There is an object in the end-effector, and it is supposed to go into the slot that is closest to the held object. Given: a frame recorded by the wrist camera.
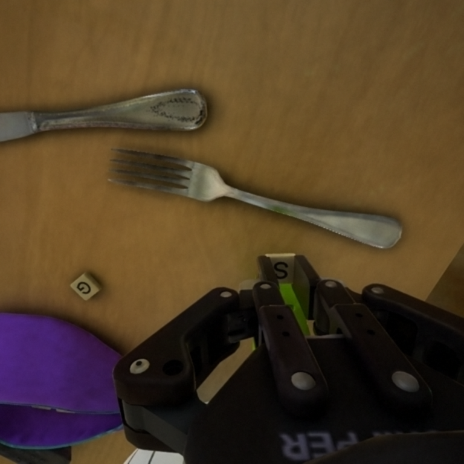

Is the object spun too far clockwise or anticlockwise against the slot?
anticlockwise
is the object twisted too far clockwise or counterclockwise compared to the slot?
counterclockwise
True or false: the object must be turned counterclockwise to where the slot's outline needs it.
False
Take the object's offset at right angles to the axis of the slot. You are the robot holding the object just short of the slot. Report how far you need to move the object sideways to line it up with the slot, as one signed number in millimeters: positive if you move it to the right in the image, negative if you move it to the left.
+2 mm
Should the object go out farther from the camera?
Yes
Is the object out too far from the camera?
No
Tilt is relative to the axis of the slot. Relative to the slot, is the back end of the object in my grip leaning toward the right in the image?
No
